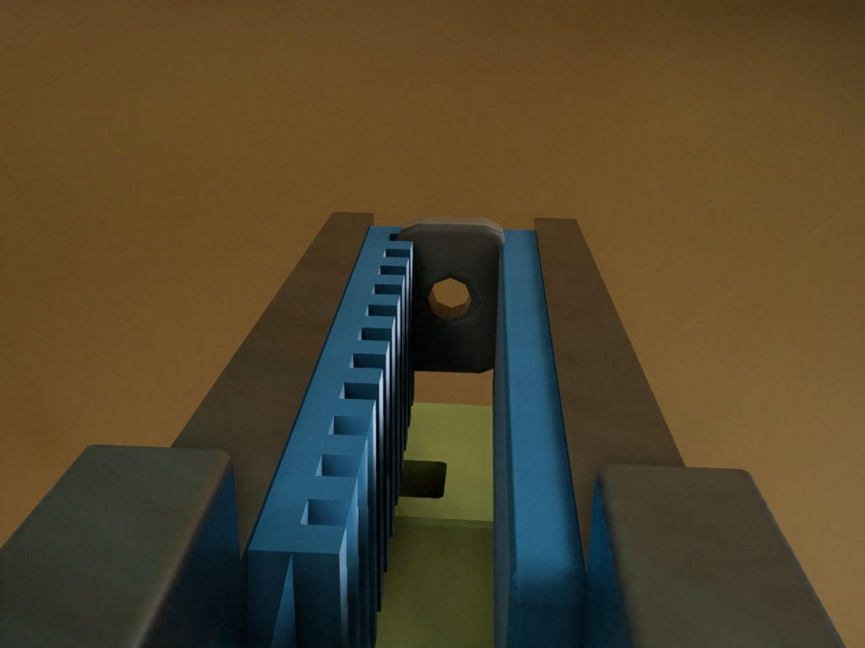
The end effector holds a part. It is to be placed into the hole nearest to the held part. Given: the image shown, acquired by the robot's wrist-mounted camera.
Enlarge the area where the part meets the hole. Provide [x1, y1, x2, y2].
[250, 150, 700, 600]
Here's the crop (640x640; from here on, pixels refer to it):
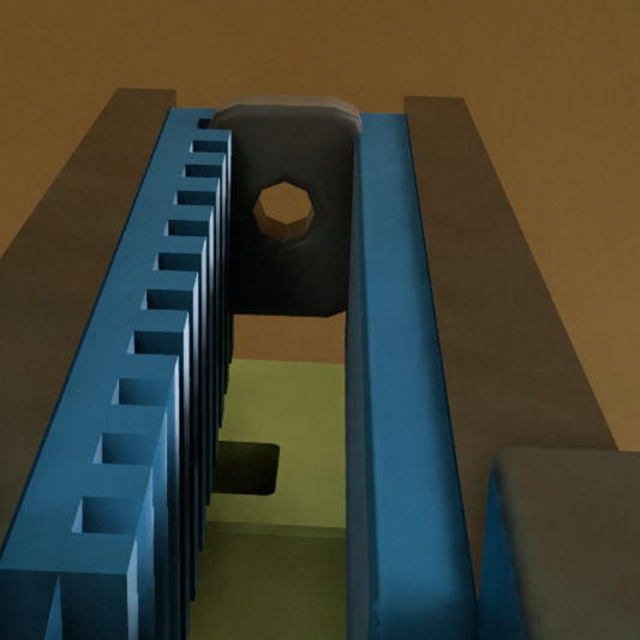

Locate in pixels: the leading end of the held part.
[282, 304]

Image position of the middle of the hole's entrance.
[194, 464]

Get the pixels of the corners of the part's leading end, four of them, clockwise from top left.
[213, 288], [356, 293], [358, 321], [203, 316]

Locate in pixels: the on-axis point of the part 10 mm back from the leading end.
[287, 142]

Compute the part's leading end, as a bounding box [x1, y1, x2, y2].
[203, 288, 358, 321]

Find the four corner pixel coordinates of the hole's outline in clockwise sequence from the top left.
[122, 435], [280, 443], [274, 496], [101, 487]

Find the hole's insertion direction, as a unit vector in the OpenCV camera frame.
[-0.03, 0.96, 0.26]

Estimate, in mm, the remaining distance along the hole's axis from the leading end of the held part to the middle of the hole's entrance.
11 mm

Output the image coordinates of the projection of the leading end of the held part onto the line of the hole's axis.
[197, 303]

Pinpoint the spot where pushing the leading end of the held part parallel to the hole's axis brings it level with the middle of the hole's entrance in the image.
[277, 465]

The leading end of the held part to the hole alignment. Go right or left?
left

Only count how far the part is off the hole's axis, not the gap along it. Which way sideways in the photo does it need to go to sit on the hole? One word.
left

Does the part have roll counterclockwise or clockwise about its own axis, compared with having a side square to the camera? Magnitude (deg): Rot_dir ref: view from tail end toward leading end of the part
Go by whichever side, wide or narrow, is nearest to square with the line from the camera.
clockwise, 2 degrees

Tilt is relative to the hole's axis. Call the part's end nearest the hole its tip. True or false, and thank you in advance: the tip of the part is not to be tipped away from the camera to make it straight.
False

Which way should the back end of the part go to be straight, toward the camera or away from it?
Toward the camera, by 3°.

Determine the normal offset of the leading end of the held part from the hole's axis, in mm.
5 mm
